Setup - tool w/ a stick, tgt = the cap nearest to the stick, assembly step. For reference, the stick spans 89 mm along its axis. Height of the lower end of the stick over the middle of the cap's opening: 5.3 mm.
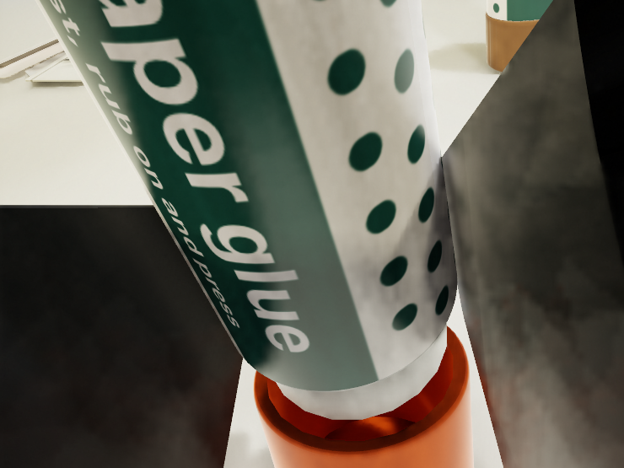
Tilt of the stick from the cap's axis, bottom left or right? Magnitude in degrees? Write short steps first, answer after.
Bottom at [355, 336]
30 mm back along its center line: [296, 164]
If it were straight, that would be at [318, 120]
The difference has a component of 27.4 px left
At about 9.92 px/mm, that's 27.4 / 9.92 = 2.8 mm
Its top leans asin(2.8 / 30) = 5° that way, so its bottom points right
=> right, 5°
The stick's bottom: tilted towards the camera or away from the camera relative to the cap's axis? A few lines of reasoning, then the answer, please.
If it were straight, the stick would be seen about 49° from end-on
It's seen about 35° from end-on
Its top leans 49 - 35 = 14° towards the camera, so its bottom points away from the camera
=> away
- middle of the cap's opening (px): [358, 366]
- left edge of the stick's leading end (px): [267, 356]
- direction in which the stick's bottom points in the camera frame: [0.22, 0.65, 0.72]
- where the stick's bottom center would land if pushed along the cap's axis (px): [360, 366]
